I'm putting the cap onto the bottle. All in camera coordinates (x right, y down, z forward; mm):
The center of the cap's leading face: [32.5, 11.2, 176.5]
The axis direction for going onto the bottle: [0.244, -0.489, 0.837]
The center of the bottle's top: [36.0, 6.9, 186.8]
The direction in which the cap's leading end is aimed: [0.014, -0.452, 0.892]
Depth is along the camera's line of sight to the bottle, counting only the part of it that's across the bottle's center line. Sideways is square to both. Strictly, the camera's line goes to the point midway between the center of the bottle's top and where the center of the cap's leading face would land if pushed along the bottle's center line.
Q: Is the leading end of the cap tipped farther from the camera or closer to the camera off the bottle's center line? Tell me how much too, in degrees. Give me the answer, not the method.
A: Farther, 4°
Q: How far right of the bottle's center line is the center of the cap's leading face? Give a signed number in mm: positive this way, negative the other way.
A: -1
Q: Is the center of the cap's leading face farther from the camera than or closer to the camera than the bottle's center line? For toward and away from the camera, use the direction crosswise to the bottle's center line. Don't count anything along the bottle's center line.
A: Closer
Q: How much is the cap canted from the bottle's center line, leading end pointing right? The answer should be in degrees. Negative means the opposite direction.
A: -13
